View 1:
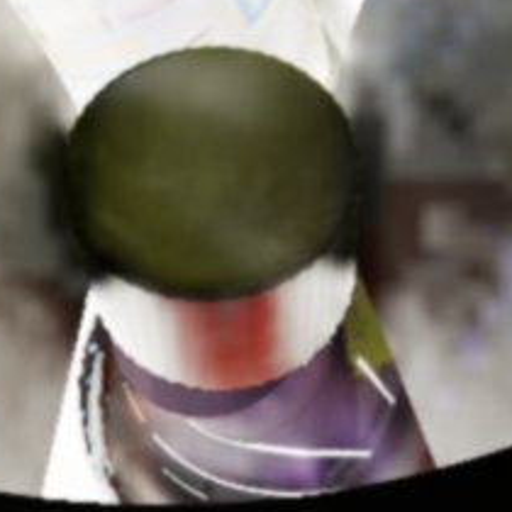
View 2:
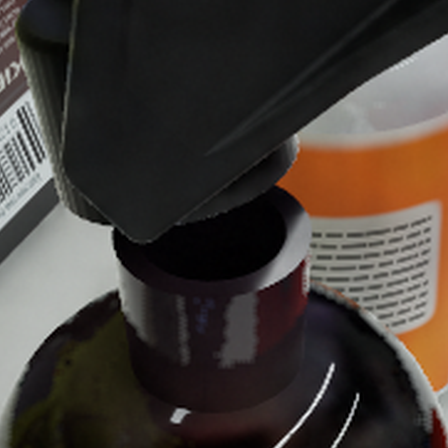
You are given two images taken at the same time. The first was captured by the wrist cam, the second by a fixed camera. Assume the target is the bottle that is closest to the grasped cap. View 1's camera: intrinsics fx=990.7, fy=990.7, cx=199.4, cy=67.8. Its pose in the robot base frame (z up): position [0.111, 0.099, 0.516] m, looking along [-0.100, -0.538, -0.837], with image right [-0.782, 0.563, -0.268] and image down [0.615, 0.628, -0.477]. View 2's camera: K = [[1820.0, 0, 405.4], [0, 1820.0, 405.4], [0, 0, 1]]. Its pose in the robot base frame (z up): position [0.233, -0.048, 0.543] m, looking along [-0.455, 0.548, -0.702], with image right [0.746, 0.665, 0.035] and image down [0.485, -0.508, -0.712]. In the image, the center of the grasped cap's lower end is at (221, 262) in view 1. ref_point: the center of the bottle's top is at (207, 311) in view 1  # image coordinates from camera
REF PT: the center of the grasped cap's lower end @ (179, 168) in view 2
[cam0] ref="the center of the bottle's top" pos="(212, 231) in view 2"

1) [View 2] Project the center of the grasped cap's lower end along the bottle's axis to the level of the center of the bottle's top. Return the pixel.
(182, 215)
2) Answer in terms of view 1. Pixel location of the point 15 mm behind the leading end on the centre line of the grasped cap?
(213, 186)
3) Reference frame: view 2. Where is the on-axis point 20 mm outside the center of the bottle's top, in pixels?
(204, 80)
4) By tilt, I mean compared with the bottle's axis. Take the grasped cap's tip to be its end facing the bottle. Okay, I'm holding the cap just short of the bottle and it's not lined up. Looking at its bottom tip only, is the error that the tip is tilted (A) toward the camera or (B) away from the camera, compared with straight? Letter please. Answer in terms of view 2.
A
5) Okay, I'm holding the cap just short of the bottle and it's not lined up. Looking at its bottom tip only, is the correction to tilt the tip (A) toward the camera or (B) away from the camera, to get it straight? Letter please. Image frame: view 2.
B
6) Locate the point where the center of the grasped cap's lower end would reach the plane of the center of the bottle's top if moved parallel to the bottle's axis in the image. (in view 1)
(237, 282)
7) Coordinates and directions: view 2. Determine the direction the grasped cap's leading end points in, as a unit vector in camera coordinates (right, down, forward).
[0.15, 0.81, 0.57]
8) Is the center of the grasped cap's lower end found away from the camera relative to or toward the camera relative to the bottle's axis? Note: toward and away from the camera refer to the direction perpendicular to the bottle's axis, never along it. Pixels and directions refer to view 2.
Away
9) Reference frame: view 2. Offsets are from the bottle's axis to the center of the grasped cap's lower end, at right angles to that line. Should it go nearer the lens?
Yes
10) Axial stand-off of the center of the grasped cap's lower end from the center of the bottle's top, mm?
6.7 mm
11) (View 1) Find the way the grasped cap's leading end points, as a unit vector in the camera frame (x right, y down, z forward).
[0.07, 0.62, 0.79]
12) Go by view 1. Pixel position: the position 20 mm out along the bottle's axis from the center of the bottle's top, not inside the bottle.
(149, 251)
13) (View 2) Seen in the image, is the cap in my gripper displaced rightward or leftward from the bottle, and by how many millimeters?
Leftward, 3.3 mm
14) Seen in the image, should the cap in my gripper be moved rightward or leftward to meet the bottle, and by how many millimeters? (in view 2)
Rightward, 3.3 mm
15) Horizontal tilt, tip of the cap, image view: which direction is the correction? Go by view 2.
Left
